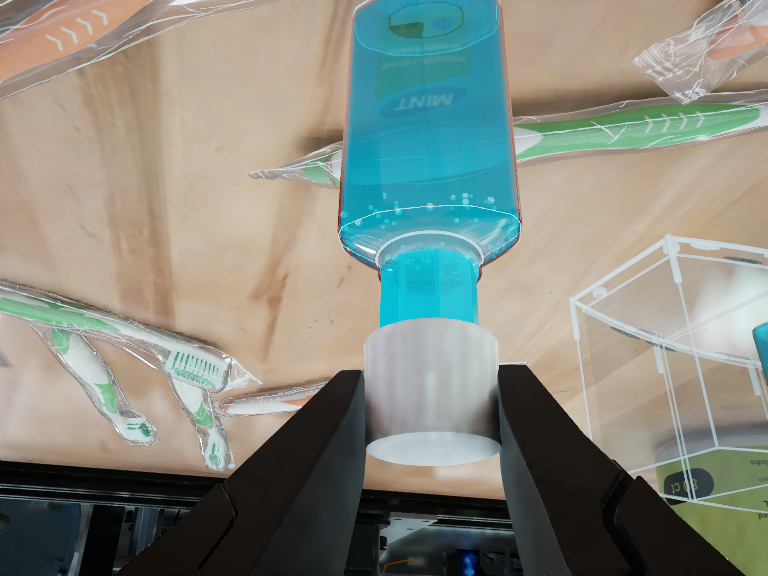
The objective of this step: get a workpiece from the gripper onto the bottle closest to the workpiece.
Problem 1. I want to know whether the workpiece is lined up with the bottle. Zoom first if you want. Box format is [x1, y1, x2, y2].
[290, 250, 550, 510]
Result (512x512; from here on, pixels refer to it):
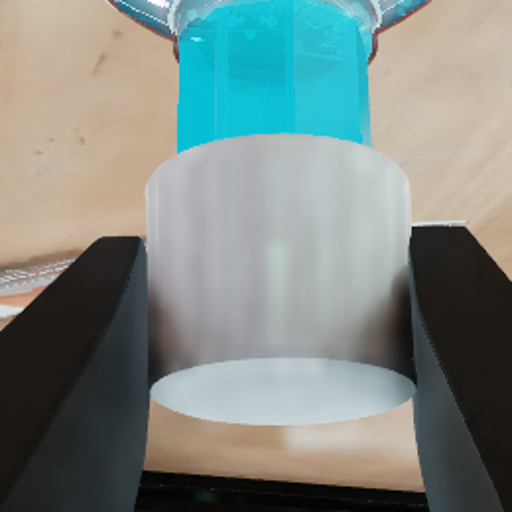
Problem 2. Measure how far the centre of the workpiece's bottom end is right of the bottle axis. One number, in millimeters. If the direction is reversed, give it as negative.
0.1
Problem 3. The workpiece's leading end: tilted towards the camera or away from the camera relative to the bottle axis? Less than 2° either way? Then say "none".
none
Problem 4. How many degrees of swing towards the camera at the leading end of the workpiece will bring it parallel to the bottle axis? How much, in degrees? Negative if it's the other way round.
-1
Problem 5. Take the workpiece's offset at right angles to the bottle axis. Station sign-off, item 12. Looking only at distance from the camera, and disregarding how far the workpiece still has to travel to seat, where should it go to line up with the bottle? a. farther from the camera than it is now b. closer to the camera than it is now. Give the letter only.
a
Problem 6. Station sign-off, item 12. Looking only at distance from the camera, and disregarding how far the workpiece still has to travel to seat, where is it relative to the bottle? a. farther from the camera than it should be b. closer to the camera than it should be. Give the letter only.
b
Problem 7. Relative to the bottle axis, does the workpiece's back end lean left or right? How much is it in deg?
1° right
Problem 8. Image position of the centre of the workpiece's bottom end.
[276, 188]
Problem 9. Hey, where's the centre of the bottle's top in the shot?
[275, 175]
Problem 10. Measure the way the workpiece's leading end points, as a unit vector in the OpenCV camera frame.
[0.01, -0.88, 0.47]
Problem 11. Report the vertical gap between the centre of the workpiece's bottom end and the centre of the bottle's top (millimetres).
2.4
